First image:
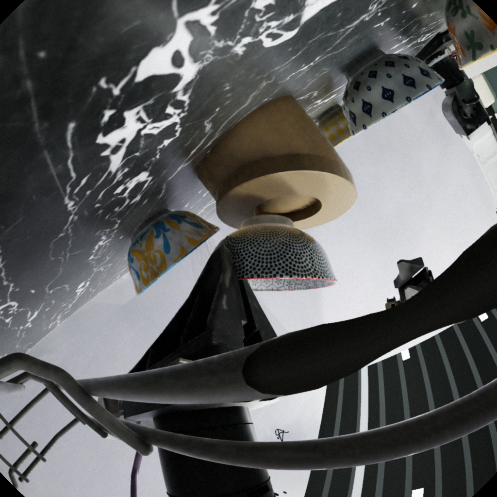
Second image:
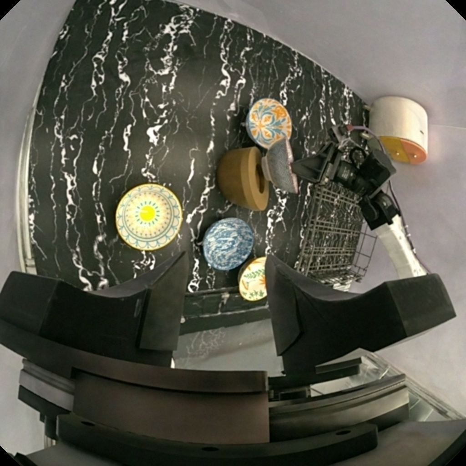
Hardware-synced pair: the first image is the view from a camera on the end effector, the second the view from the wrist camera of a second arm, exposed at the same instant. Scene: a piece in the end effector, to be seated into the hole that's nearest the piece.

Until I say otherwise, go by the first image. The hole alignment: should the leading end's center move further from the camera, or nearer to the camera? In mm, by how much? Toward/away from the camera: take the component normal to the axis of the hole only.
Unclear from this view: probably between 5.0 mm nearer and 5.0 mm further. I'd look again from closer, or from another side.
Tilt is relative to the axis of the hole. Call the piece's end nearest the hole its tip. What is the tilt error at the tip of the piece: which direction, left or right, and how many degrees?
Right, 4.4°
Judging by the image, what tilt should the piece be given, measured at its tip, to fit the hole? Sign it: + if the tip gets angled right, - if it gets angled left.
-4.4°
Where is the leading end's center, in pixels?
(267, 224)
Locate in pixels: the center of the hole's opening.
(288, 210)
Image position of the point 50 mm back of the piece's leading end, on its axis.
(268, 278)
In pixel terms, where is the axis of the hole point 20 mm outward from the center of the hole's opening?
(290, 230)
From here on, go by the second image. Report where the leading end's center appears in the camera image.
(264, 168)
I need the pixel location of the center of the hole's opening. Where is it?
(260, 178)
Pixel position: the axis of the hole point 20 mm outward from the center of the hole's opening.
(269, 177)
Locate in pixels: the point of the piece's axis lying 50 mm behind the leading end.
(288, 164)
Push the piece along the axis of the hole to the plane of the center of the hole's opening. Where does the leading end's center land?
(260, 169)
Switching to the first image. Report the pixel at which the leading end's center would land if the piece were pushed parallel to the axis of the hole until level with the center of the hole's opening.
(266, 214)
